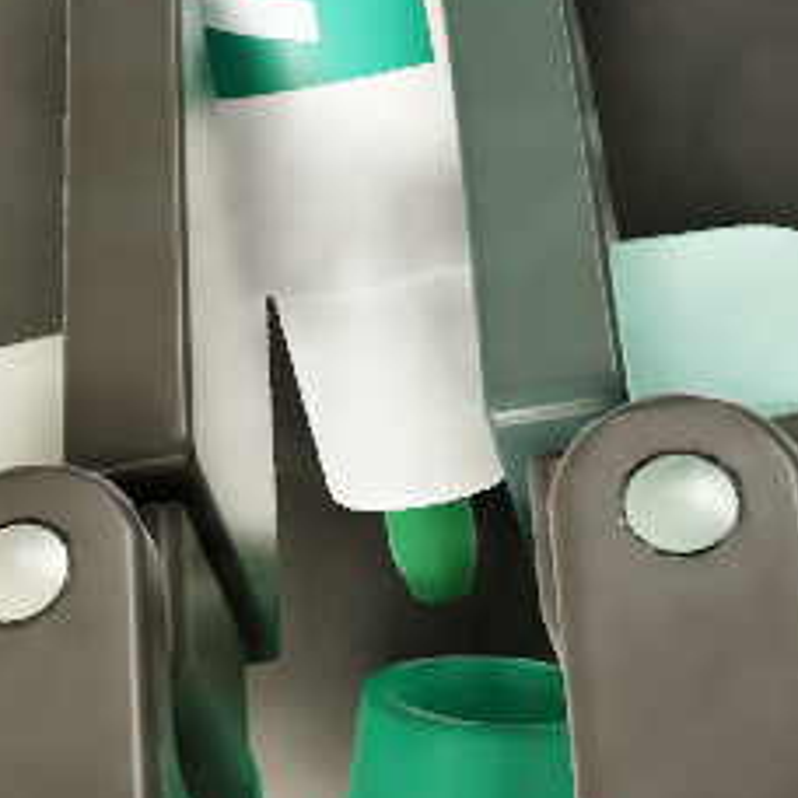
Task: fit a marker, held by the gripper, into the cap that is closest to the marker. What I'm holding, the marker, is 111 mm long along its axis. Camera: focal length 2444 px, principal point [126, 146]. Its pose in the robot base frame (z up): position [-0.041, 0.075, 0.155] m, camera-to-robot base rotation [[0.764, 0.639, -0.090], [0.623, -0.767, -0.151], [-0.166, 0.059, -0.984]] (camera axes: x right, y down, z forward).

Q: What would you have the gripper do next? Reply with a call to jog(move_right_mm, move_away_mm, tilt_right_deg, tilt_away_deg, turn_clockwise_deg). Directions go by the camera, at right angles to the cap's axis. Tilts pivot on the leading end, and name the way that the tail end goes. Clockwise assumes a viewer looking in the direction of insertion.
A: jog(3.5, -1.4, 13, 3, 0)
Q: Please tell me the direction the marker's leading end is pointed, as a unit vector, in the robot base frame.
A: [0.77, -0.64, -0.06]
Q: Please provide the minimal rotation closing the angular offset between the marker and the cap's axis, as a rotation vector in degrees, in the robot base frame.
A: [-3, -2, -13]
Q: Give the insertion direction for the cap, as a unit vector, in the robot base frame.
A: [0.60, -0.80, 0.00]
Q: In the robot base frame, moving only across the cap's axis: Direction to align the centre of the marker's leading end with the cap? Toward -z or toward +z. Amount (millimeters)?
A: +z, 1.4 mm
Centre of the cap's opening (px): [497, 691]
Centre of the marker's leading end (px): [444, 596]
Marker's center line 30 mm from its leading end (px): [351, 112]
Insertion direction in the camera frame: [-0.04, 1.00, 0.07]
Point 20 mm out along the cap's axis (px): [516, 361]
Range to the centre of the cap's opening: 15.2 cm
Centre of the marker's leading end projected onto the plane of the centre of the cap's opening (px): [439, 680]
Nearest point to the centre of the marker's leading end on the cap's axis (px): [502, 606]
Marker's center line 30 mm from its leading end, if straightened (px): [470, 103]
